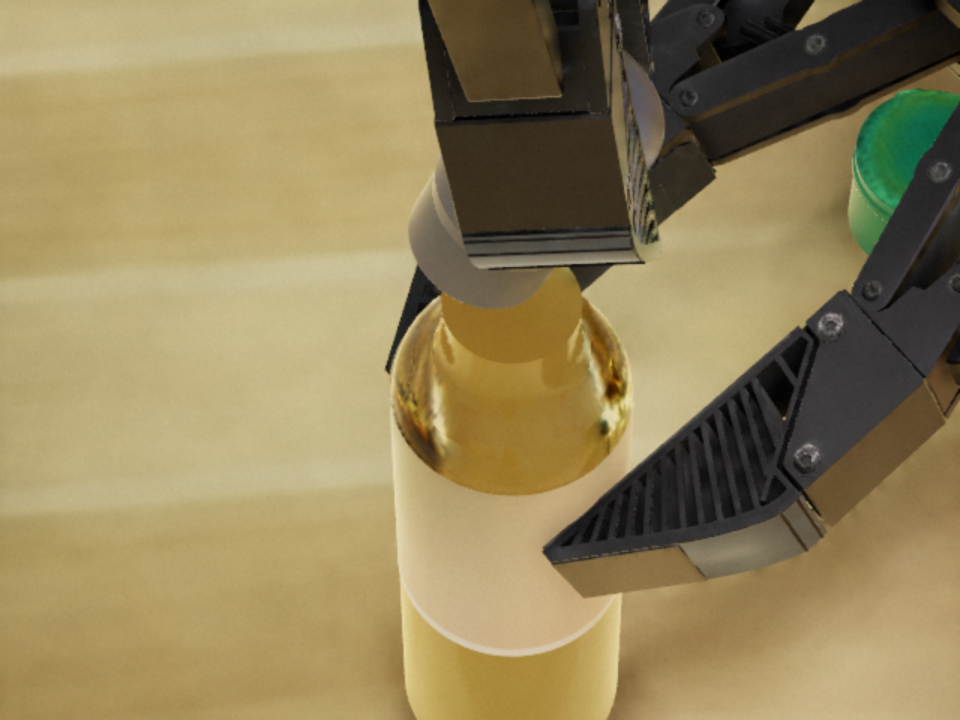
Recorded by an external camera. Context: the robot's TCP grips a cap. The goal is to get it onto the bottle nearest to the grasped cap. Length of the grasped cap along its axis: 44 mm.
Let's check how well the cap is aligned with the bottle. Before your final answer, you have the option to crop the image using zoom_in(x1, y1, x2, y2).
zoom_in(290, 20, 680, 410)
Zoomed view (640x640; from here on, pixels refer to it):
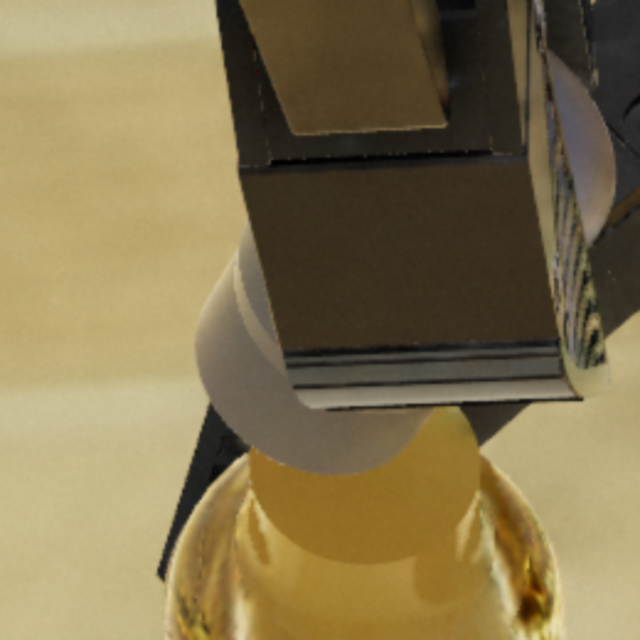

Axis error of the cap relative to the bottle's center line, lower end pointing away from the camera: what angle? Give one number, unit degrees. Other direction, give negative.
-2

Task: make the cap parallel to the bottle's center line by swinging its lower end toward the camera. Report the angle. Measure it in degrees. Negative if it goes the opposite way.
-2

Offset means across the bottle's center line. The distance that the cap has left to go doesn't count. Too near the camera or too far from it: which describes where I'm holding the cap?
Too far from it.

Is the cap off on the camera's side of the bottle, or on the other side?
the other side

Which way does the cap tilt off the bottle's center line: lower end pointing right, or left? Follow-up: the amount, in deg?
left, 22°

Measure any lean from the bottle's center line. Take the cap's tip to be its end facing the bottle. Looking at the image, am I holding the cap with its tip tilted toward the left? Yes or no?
Yes

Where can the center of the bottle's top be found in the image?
(364, 464)

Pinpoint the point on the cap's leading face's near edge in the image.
(310, 475)

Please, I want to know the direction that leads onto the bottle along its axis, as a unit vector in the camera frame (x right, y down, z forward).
[0.00, 0.51, 0.86]

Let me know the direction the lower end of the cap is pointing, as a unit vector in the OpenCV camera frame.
[-0.37, 0.50, 0.78]

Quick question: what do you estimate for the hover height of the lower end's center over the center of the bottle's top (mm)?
9.9 mm

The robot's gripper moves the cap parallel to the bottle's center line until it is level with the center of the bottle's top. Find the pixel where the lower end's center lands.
(309, 419)

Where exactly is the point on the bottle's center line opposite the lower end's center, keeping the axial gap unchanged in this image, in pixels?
(364, 414)

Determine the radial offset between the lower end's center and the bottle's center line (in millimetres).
8.1 mm
